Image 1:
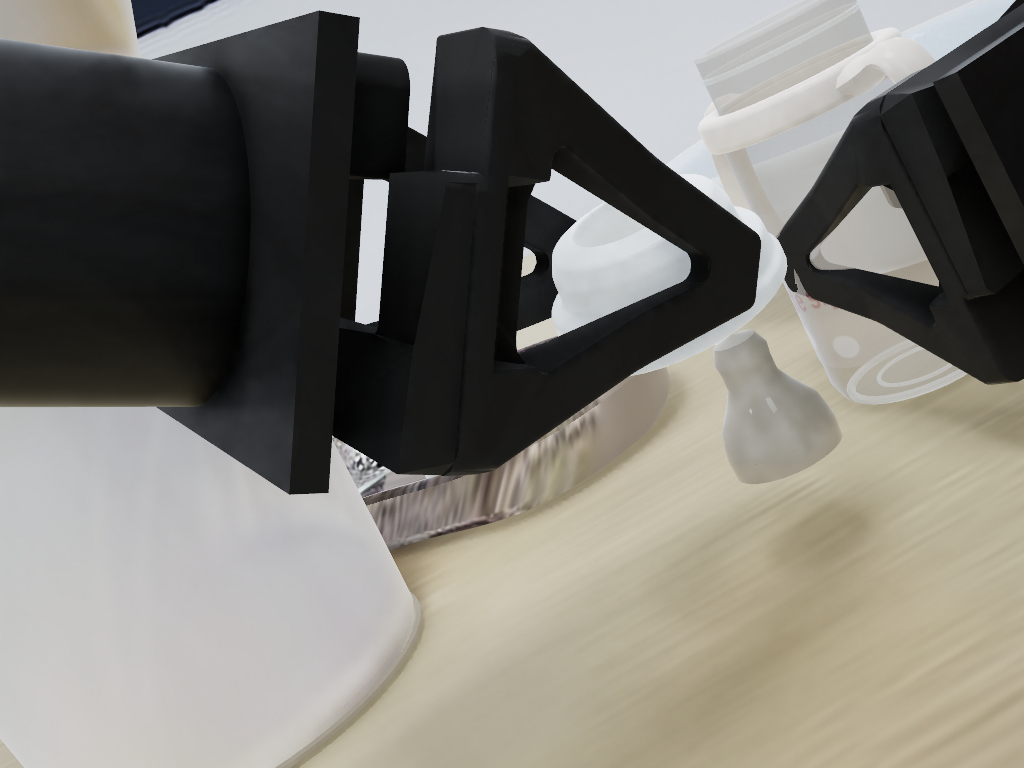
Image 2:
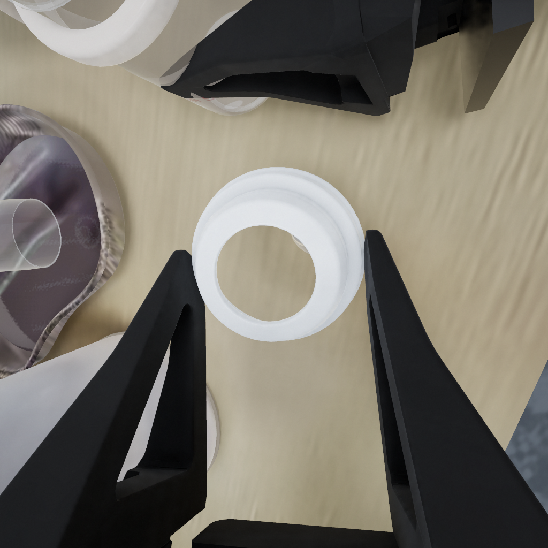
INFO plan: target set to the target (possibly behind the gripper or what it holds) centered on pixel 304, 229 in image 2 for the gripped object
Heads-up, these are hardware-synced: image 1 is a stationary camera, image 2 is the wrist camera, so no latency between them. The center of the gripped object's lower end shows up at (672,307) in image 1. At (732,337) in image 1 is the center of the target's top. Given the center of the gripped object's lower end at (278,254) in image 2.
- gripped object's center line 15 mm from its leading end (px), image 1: (644,248)
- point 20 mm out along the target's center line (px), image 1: (692,254)
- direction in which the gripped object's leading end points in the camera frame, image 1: [0.45, 0.79, 0.41]
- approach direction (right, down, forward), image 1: [0.46, 0.86, 0.21]
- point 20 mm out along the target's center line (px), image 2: (285,234)
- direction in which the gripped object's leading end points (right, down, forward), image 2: [0.16, -0.28, 0.95]
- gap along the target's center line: 1.1 cm
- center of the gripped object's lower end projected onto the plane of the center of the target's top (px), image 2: (290,250)
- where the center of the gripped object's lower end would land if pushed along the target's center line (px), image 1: (695,353)
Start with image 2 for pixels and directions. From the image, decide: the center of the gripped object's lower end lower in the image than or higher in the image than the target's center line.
lower
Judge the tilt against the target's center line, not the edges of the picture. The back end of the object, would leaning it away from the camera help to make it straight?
Yes
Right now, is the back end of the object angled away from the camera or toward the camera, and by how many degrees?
Toward the camera, 8.7 degrees
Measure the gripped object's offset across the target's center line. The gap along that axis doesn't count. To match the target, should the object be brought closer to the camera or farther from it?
Closer
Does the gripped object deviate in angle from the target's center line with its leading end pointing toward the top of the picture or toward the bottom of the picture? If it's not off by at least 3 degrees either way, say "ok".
up
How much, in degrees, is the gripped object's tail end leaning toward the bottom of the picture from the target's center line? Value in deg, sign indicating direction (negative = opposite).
+8.5
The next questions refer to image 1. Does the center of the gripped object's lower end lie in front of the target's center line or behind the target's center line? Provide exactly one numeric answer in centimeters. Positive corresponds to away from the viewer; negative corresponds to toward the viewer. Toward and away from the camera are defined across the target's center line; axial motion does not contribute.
+0.1
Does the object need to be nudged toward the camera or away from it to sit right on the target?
Toward it
